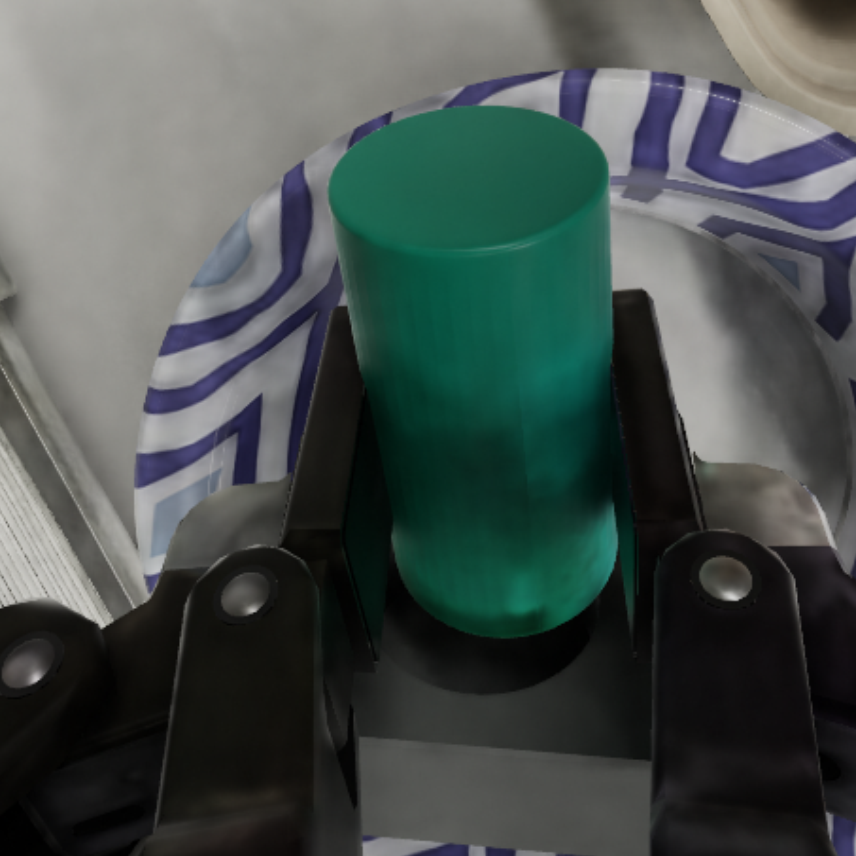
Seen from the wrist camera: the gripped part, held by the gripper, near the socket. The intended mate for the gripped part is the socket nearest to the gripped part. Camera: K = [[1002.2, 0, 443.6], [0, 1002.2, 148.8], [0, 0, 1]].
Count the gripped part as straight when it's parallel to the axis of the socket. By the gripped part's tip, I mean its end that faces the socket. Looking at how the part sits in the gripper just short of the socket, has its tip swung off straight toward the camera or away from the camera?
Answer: Its tip has swung 6.1° away from the camera.
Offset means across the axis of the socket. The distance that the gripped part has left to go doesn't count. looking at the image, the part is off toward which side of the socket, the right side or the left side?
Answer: the right side
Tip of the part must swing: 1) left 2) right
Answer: 1
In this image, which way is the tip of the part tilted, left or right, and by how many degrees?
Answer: Right, 4.1 degrees
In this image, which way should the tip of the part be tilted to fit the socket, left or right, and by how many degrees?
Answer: Left, 4.1 degrees
